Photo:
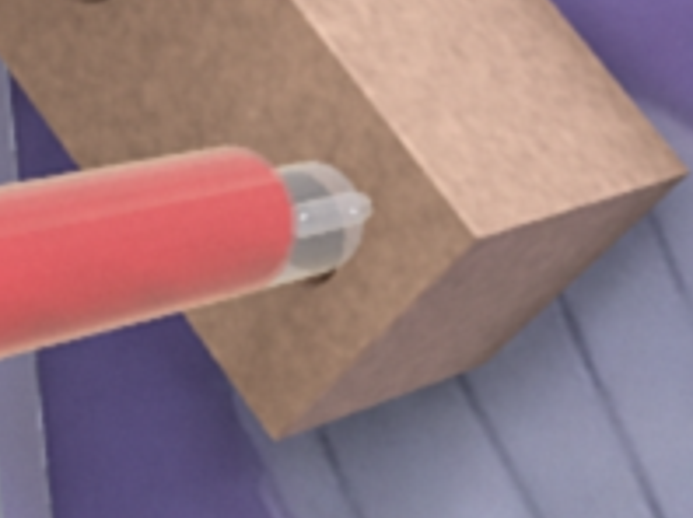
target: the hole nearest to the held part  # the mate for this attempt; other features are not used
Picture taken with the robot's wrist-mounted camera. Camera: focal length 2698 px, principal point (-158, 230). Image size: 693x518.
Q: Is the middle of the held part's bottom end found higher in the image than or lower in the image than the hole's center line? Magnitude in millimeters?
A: higher, 0.3 mm
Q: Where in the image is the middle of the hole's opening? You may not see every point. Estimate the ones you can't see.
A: (294, 229)
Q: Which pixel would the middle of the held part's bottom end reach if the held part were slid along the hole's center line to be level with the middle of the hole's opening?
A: (383, 200)
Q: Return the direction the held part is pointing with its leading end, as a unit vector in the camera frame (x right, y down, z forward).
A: [0.63, -0.12, 0.77]
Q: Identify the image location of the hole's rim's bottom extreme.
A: (311, 289)
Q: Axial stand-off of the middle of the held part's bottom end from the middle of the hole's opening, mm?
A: 2.5 mm
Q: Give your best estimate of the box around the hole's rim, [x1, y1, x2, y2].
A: [245, 169, 344, 289]
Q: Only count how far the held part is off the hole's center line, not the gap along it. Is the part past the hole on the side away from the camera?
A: No
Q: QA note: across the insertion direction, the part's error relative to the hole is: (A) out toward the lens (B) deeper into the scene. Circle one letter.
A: A
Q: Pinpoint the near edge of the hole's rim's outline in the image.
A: (341, 216)
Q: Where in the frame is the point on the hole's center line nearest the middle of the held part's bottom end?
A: (274, 235)
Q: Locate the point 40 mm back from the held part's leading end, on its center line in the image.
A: (58, 275)
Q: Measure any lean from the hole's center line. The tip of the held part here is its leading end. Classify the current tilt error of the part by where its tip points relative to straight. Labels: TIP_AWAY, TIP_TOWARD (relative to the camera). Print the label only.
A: TIP_AWAY
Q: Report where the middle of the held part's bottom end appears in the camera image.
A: (363, 205)
